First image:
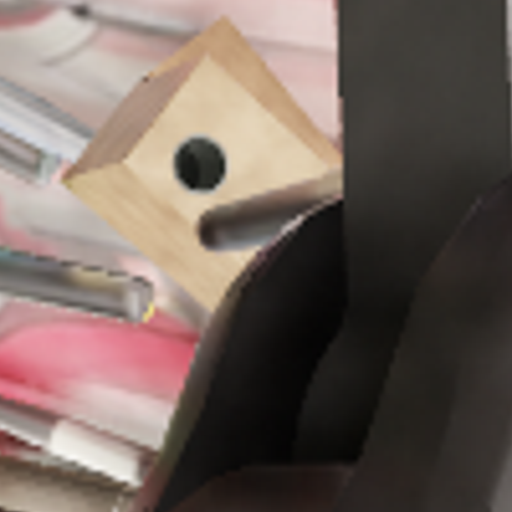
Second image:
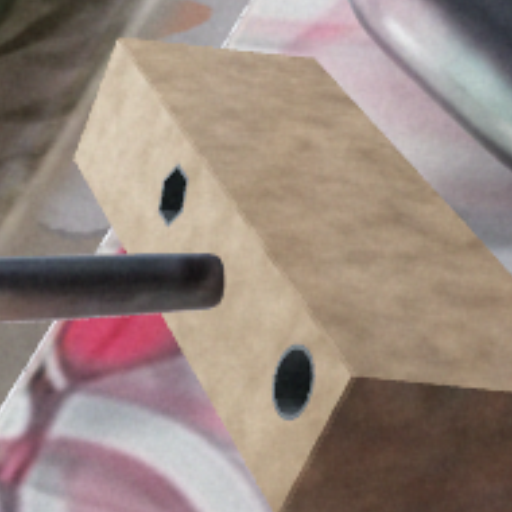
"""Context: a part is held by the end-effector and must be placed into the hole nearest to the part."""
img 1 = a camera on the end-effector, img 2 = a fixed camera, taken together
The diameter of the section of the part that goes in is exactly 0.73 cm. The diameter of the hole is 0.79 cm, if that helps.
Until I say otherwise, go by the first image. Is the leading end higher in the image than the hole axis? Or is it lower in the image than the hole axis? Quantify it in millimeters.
Lower, 9.7 mm

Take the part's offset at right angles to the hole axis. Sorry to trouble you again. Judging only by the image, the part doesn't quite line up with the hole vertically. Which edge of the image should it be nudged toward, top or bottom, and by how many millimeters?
Top, 9.7 mm

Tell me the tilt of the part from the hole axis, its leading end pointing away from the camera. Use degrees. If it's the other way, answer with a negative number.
-21

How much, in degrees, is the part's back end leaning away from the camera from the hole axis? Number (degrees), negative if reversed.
21

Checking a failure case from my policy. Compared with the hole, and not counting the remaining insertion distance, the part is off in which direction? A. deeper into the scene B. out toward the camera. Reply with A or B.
B

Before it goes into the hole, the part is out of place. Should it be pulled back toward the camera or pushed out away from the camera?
Pushed out
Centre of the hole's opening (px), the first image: [200, 164]
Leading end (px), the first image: [209, 232]
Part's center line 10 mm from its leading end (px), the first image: [258, 221]
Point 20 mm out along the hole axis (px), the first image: [254, 150]
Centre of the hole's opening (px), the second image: [292, 382]
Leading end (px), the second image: [222, 280]
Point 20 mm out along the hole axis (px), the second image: [127, 365]
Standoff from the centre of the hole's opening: 11.1 mm
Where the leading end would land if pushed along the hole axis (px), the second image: [315, 290]
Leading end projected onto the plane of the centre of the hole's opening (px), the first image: [181, 236]

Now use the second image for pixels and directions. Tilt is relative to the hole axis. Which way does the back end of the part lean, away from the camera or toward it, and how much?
Away from the camera, 19 degrees.

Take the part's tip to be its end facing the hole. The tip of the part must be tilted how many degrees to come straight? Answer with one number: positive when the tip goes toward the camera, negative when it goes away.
-19°
